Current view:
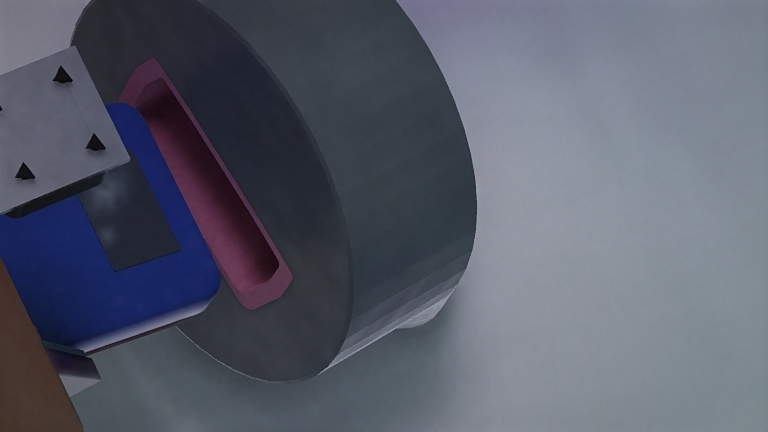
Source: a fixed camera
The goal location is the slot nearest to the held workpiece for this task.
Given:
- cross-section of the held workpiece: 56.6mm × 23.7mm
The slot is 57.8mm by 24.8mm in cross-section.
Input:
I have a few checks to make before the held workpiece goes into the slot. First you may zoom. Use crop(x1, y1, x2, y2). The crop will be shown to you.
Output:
crop(0, 0, 430, 430)
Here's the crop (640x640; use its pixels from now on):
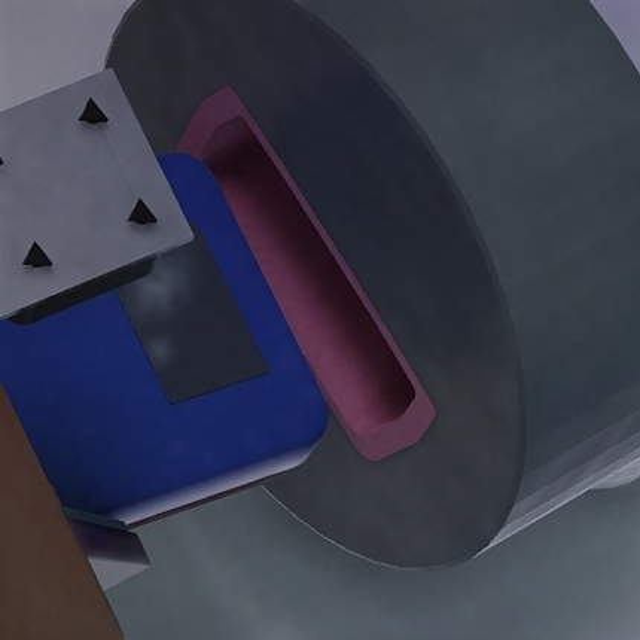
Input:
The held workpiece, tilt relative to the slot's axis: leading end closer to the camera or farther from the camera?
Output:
Farther
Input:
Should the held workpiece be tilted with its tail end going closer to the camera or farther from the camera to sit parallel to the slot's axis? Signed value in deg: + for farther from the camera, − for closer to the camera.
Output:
6
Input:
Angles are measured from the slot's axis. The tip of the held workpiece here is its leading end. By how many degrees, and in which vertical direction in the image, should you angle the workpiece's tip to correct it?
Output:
9° up
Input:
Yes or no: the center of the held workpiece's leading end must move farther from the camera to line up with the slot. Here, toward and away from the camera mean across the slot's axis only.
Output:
No
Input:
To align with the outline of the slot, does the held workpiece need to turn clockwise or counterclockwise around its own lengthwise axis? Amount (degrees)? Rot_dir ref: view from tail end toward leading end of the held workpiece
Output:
1° clockwise
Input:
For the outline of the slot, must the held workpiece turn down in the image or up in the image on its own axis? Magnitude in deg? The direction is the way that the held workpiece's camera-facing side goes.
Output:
1° down
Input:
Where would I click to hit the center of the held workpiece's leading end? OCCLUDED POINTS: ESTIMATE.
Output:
(246, 311)
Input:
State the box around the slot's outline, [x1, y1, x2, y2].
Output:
[196, 114, 412, 434]
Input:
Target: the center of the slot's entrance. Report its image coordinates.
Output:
(301, 278)
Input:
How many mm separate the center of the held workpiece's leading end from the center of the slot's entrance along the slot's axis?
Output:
9.9 mm
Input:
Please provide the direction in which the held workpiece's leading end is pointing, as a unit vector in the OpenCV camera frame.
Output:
[0.73, -0.24, 0.63]
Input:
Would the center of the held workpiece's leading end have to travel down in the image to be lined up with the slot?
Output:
No
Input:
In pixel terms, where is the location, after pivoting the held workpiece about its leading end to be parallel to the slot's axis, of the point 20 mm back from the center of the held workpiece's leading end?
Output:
(153, 361)
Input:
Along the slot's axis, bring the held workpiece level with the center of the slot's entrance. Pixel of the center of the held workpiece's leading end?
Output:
(292, 287)
